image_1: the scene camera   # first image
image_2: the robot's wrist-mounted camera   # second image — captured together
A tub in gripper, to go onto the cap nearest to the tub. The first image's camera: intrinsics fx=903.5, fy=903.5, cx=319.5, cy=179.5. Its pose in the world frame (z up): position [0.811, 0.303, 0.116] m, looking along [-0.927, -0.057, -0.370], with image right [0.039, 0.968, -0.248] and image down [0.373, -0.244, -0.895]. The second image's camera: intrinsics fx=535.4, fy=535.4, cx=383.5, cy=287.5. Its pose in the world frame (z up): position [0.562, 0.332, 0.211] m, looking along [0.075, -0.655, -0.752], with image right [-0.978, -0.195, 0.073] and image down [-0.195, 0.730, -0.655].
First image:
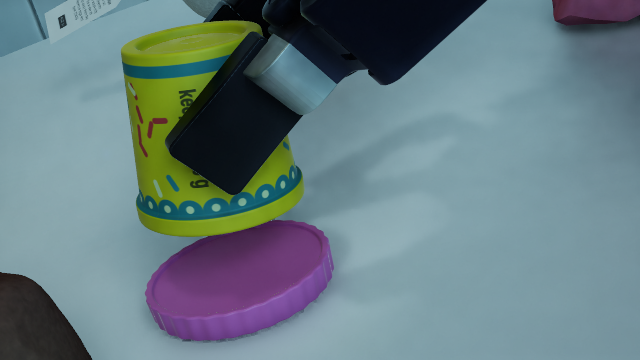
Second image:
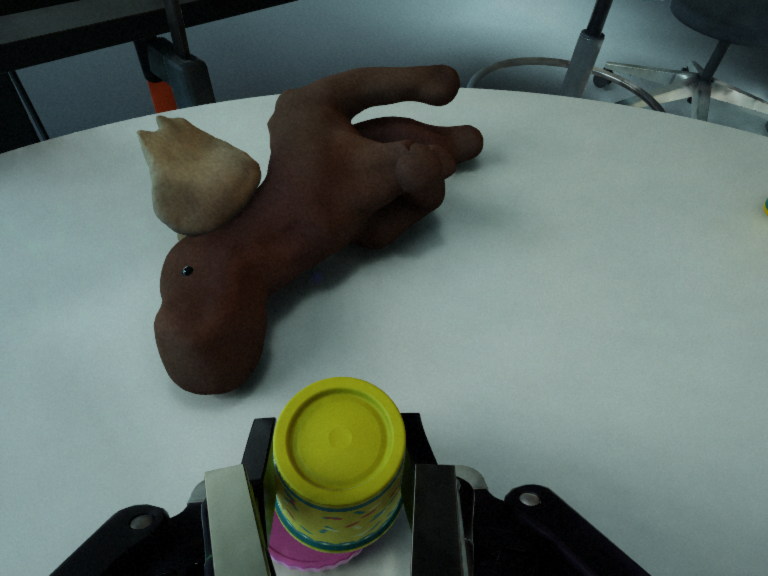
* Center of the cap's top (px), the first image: [237, 268]
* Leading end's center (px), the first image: [222, 201]
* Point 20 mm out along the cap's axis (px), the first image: [216, 204]
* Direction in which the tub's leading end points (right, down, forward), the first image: [0.14, 0.92, 0.35]
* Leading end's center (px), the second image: [339, 480]
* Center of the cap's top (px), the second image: [316, 492]
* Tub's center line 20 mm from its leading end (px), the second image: [340, 464]
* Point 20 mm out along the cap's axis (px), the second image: [314, 471]
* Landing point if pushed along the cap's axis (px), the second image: [339, 498]
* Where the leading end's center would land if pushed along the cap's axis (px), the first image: [239, 253]
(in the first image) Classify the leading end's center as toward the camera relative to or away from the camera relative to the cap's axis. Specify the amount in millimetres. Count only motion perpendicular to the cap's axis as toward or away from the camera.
Away, 9 mm
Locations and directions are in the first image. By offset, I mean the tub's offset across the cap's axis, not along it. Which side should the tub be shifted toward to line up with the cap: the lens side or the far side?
the lens side
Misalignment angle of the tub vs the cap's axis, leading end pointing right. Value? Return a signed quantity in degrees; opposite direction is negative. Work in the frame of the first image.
-7
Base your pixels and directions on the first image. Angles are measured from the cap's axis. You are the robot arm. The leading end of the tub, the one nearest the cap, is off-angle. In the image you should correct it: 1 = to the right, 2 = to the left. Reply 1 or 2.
1
